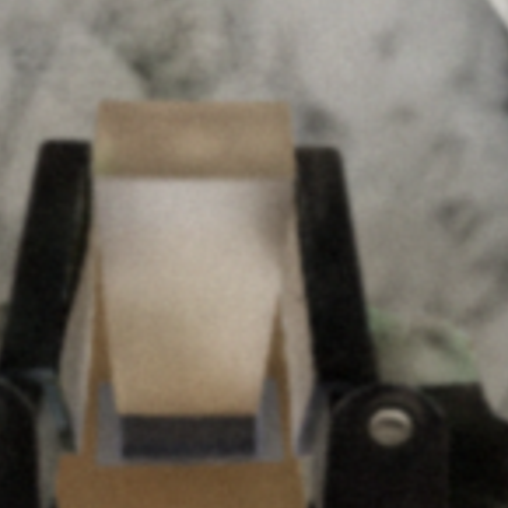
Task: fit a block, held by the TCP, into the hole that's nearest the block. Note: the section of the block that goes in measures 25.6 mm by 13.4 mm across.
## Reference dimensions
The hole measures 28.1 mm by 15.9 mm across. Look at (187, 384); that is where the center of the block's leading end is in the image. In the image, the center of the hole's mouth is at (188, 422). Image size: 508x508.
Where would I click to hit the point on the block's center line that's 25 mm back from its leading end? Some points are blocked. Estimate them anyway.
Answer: (188, 323)
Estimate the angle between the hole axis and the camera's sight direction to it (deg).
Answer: 30
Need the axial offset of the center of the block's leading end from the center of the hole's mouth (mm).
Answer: 10.0
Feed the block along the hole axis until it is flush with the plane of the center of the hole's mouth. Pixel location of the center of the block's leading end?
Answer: (187, 411)
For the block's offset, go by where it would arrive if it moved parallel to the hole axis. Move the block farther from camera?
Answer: No
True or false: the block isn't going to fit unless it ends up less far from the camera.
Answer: True
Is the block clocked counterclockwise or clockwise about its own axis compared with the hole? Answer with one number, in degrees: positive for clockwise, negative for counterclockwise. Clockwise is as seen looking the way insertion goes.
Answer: 2
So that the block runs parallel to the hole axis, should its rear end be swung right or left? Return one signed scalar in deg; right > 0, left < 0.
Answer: -1
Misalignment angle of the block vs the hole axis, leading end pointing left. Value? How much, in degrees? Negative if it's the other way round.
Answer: 1
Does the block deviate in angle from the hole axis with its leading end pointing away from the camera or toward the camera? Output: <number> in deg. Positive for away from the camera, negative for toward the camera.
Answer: 8
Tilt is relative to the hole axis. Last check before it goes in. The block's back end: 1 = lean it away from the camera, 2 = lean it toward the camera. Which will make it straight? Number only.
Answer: 1
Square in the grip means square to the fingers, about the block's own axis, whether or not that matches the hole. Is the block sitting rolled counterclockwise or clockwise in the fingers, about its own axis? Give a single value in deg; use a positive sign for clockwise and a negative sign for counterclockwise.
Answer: -1
